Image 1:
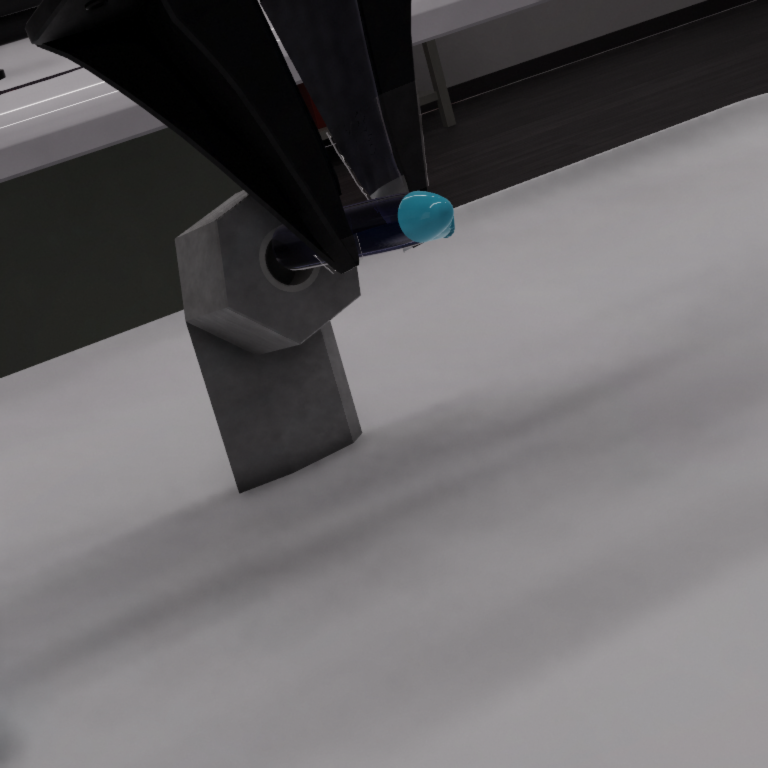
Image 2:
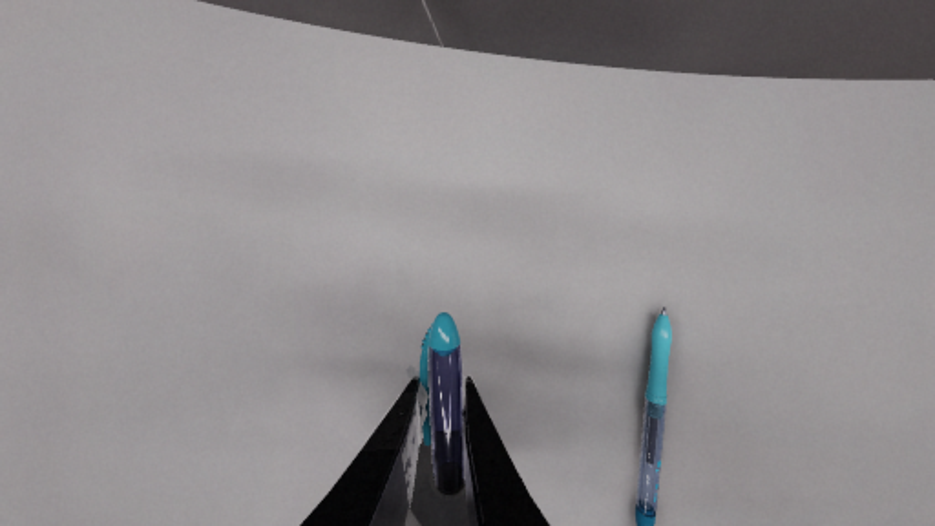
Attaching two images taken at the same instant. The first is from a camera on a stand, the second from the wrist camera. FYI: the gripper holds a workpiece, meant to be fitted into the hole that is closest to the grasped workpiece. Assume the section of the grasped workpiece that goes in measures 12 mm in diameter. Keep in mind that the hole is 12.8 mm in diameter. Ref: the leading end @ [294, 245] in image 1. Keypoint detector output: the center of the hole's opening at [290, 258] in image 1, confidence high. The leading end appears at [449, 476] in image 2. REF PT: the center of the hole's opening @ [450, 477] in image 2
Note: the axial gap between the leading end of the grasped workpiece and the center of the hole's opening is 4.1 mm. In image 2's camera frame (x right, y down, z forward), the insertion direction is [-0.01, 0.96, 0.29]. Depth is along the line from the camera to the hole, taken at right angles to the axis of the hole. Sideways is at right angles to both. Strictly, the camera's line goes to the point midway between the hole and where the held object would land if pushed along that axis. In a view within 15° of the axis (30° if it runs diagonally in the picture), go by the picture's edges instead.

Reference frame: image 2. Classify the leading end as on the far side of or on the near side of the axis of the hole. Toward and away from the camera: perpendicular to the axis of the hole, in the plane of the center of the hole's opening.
Near side
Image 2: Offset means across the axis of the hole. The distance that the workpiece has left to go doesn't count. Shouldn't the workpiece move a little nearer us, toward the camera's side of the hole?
No
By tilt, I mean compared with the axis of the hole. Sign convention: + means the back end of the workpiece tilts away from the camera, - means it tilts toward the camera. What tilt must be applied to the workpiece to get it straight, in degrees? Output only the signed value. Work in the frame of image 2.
-4
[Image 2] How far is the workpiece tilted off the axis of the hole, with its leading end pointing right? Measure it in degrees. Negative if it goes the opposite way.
1
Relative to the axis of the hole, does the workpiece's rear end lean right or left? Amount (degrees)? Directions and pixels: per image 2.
Left, 1°
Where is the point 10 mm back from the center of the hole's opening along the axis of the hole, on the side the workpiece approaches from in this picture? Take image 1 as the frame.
[308, 252]
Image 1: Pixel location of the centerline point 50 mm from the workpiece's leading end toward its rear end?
[403, 220]
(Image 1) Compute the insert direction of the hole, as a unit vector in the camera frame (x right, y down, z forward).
[-0.46, 0.09, 0.88]
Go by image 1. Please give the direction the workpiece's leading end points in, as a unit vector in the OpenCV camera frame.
[-0.50, 0.03, 0.86]
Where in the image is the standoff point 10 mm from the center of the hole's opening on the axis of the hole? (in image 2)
[450, 458]
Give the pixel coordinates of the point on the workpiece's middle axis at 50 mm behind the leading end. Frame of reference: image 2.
[445, 359]
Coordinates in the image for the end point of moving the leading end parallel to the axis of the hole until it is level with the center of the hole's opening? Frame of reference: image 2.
[449, 484]
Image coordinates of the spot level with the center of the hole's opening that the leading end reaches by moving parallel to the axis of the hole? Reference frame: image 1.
[287, 247]
